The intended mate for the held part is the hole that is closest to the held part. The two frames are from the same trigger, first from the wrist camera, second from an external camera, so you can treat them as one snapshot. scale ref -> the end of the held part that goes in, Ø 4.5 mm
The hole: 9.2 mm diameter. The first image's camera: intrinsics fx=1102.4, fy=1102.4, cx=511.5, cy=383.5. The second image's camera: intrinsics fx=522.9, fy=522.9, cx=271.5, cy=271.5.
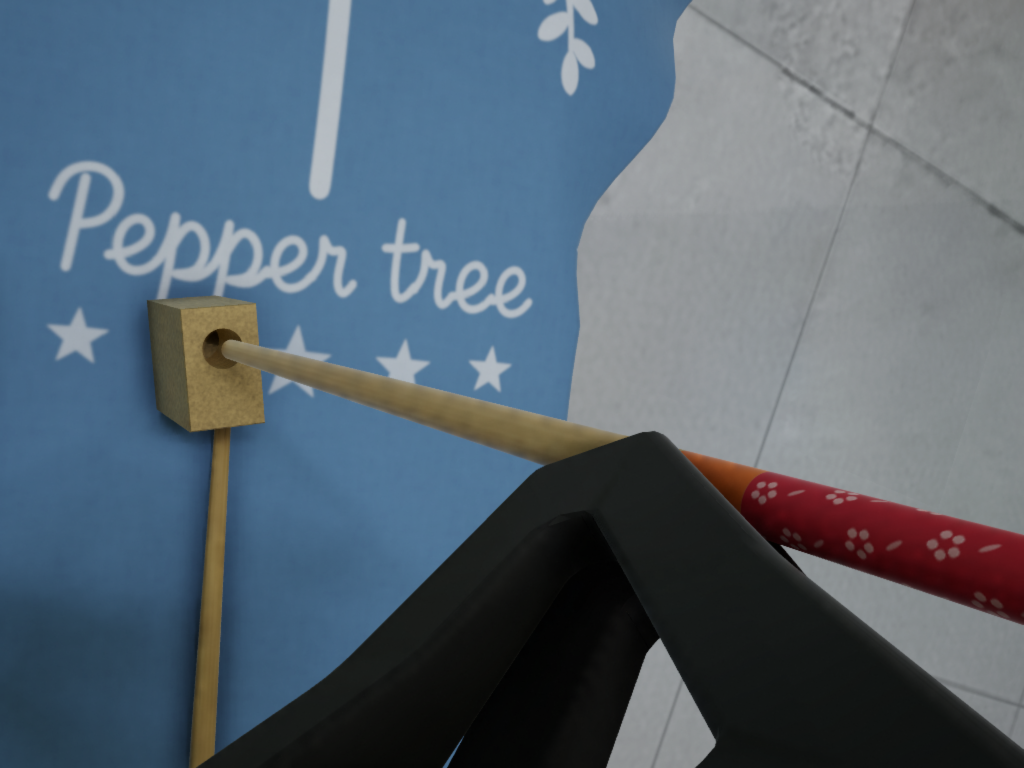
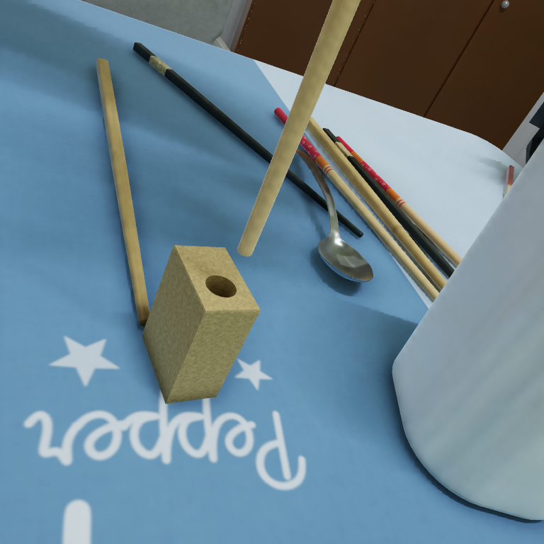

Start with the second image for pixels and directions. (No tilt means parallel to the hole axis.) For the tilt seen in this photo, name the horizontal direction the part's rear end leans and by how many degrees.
Left, 2°
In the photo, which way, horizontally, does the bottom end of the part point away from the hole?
Right
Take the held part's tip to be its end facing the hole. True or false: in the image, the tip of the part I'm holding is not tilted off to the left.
True
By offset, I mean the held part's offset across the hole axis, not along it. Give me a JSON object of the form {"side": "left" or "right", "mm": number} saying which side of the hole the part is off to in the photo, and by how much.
{"side": "right", "mm": 2.0}
